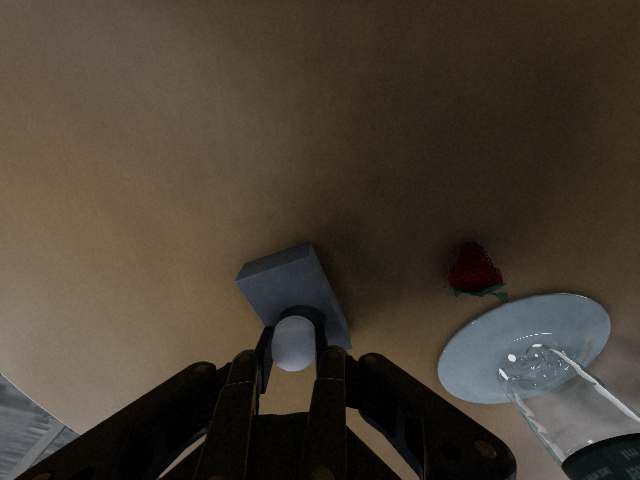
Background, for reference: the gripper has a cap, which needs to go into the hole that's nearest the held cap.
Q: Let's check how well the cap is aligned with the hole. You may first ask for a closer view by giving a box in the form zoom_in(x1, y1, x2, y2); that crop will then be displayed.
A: zoom_in(220, 270, 350, 400)
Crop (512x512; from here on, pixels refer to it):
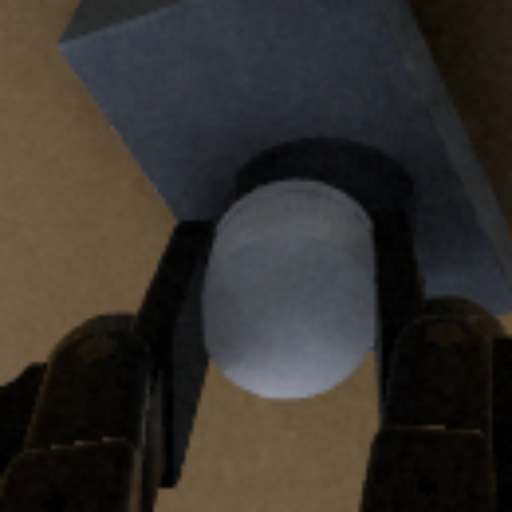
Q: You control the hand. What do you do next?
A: Tilt the cap's rear end 20° to the far side, pivoting on its leading end. Shift the cap 4 mm right and 6 mm to the near side. Then push it straight in.
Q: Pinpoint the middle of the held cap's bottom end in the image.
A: (295, 260)
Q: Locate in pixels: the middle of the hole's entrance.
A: (323, 212)
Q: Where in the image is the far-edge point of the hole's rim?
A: (317, 280)
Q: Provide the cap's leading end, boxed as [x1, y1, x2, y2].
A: [209, 179, 380, 340]
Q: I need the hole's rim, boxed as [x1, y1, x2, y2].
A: [225, 137, 420, 279]
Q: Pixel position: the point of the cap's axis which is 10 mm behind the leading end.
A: (292, 292)
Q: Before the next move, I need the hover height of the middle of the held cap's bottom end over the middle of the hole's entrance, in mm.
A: 6
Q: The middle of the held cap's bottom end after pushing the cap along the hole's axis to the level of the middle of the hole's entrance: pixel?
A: (298, 235)
